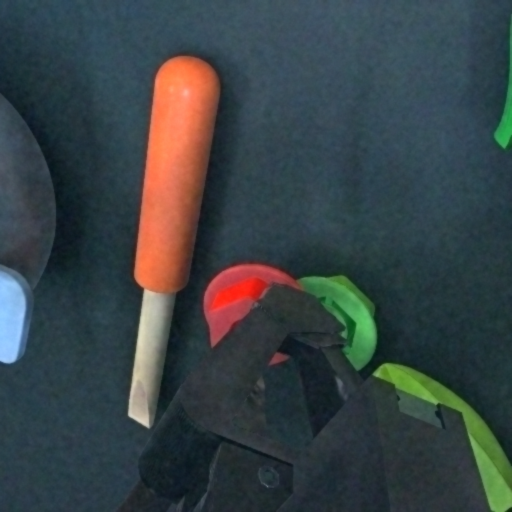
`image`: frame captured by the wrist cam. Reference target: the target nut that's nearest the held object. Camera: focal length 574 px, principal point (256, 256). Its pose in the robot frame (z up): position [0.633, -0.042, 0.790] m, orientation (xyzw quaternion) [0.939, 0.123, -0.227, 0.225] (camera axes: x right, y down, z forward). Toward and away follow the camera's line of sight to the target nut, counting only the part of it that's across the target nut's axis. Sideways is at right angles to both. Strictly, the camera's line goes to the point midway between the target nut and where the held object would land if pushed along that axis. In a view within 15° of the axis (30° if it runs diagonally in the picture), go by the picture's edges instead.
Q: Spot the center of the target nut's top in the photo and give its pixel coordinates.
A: (321, 329)
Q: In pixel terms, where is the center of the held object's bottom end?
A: (258, 310)
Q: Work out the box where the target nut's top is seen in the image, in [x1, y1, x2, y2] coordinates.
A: [272, 278, 375, 377]
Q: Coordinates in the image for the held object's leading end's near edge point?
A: (289, 273)
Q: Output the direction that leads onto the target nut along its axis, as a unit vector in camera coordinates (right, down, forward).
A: [0.48, -0.37, 0.80]
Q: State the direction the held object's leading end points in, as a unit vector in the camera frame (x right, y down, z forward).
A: [0.21, -0.50, 0.84]
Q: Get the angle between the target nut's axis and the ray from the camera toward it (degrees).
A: 38
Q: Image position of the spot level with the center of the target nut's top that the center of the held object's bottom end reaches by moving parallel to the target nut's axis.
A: (270, 299)
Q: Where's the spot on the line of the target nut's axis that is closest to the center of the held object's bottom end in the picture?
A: (311, 341)
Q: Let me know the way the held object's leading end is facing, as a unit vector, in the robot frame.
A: [-0.30, 0.06, -0.95]
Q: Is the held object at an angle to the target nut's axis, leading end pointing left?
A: Yes
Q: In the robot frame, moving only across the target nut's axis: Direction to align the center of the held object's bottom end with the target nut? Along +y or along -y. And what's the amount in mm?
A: 3.1 mm -y
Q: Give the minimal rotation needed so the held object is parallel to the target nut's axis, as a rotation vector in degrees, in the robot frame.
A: [-3, -17, 0]
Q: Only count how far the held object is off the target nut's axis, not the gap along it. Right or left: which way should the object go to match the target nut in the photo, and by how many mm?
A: Right, 18.3 mm
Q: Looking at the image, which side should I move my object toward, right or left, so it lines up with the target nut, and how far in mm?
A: Right, 18.3 mm
